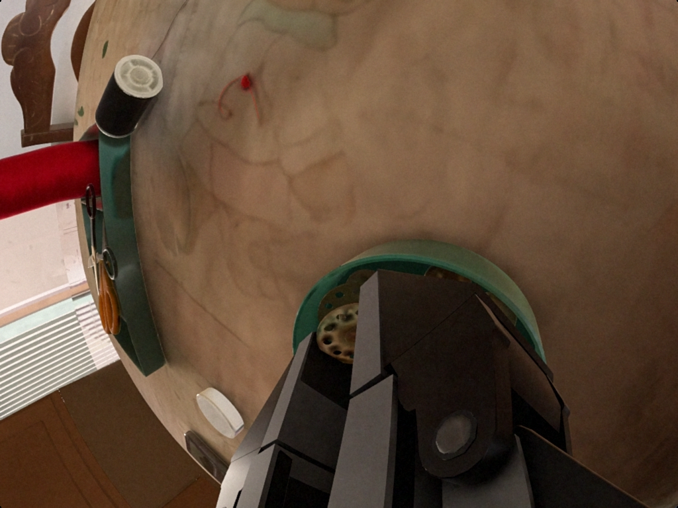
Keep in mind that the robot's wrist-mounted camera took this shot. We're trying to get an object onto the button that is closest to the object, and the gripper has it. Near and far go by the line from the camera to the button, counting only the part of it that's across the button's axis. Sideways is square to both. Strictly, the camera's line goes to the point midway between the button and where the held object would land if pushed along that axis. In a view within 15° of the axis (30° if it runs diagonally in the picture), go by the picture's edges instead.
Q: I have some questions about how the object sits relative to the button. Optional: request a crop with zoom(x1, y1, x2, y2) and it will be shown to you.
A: zoom(300, 220, 470, 390)
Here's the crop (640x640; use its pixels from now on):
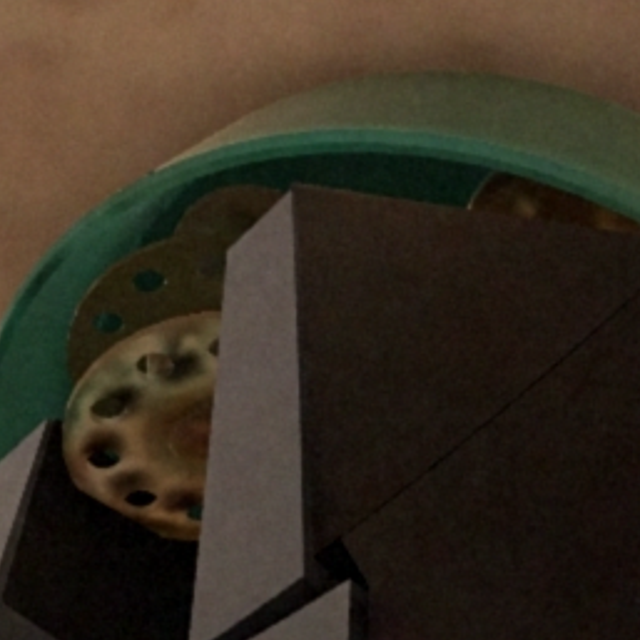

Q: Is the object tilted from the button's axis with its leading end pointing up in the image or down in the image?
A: Up

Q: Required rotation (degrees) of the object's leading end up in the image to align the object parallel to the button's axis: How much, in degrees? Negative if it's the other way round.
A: -29

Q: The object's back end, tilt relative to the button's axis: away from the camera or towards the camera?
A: Towards

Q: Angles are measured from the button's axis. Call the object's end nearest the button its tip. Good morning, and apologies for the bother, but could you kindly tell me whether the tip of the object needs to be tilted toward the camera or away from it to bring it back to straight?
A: Toward

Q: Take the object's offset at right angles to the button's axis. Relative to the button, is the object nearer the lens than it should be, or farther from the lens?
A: Nearer

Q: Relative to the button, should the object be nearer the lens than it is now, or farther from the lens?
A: Farther
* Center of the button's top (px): (253, 285)
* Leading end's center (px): (201, 345)
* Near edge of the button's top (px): (316, 223)
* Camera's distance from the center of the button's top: 9.7 cm
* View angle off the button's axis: 34°
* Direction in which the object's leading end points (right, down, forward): [-0.03, -0.44, 0.90]
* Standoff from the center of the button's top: 14.5 mm
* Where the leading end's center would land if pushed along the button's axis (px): (276, 273)
